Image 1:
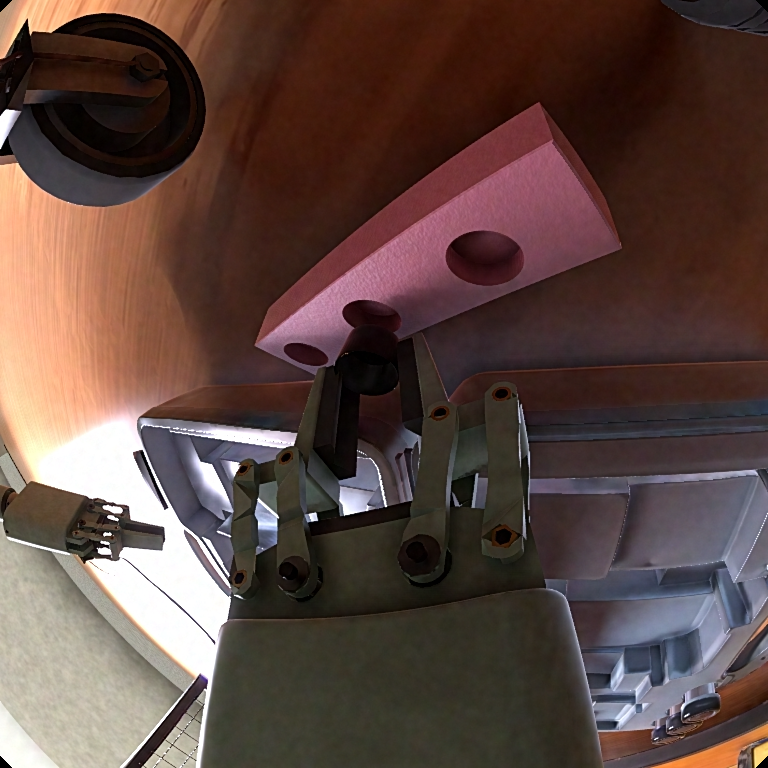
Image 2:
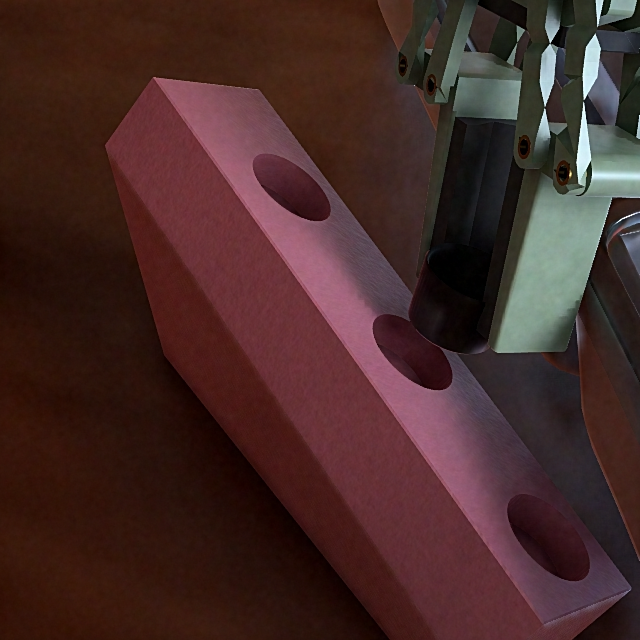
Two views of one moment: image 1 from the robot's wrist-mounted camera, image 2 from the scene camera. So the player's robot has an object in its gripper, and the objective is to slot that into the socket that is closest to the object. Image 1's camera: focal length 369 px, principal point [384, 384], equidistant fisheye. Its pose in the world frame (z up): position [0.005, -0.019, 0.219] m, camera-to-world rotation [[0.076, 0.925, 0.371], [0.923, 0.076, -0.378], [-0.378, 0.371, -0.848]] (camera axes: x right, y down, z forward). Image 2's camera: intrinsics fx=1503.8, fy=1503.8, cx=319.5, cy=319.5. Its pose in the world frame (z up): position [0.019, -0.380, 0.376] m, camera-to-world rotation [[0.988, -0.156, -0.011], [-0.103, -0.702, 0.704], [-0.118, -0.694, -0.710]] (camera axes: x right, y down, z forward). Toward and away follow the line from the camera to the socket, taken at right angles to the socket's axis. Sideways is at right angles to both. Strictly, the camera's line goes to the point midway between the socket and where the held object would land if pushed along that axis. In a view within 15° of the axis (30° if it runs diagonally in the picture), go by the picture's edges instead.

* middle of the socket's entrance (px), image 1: [371, 318]
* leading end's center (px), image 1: [374, 343]
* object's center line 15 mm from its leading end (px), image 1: [368, 367]
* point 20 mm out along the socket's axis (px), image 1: [363, 355]
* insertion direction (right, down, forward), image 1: [0.18, -0.90, 0.40]
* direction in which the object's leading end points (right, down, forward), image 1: [0.16, -0.75, 0.64]
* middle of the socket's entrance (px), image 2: [412, 351]
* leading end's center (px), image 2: [448, 328]
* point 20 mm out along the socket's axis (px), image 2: [456, 304]
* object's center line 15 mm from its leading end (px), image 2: [468, 285]
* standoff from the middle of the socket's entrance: 11 mm
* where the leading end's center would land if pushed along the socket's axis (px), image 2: [425, 353]
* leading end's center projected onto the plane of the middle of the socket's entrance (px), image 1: [378, 324]
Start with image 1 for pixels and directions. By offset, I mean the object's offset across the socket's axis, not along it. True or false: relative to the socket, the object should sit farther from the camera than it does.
False
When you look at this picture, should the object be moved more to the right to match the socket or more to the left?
left
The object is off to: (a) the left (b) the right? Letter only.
b
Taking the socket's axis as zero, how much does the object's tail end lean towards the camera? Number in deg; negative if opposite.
16
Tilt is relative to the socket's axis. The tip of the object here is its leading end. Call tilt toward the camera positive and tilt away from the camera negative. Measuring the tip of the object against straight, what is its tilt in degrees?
-16°
